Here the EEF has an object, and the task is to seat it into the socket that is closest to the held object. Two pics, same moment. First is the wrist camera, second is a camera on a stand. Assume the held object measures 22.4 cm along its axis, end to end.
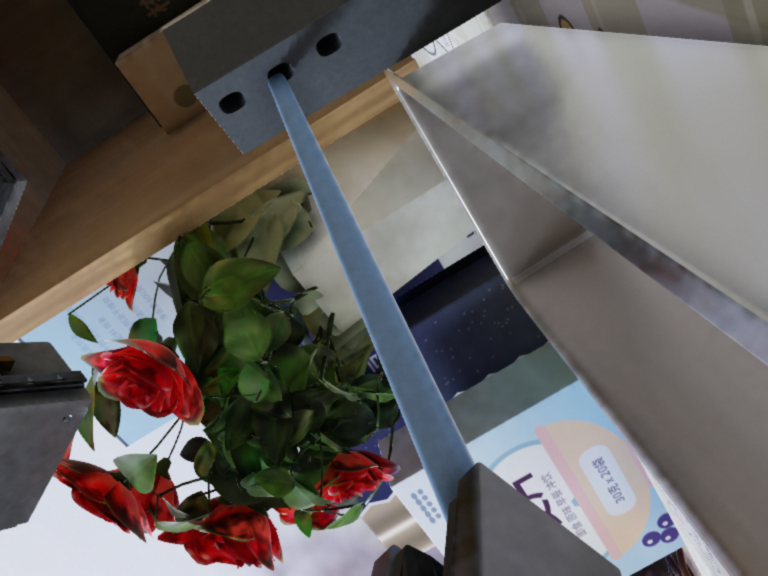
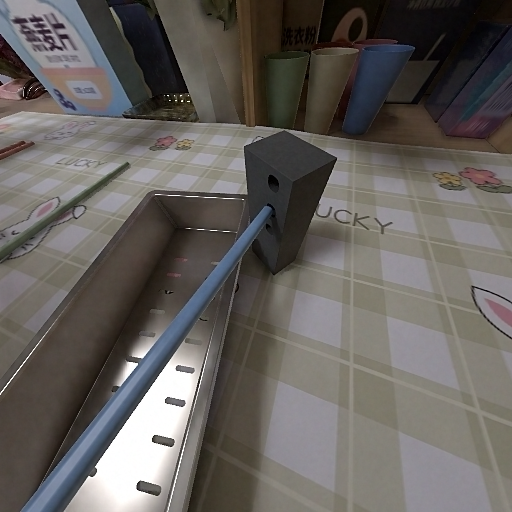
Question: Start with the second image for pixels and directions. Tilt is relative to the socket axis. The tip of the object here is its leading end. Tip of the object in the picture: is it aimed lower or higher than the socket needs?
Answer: higher
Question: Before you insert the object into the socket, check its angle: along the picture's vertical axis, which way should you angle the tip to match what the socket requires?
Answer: Down
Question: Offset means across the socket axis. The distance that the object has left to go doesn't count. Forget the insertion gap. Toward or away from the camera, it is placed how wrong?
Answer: Too much toward the camera
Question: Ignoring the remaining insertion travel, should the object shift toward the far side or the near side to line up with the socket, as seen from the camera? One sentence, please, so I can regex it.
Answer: It should shift toward the far side.
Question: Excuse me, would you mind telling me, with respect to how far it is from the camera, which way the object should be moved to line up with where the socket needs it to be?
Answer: Farther from the camera
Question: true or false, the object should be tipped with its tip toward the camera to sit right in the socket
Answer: true
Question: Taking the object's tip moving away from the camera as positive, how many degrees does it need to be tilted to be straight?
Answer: -16°
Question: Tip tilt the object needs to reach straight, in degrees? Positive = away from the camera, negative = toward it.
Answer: -16°
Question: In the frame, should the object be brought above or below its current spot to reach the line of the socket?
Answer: Below
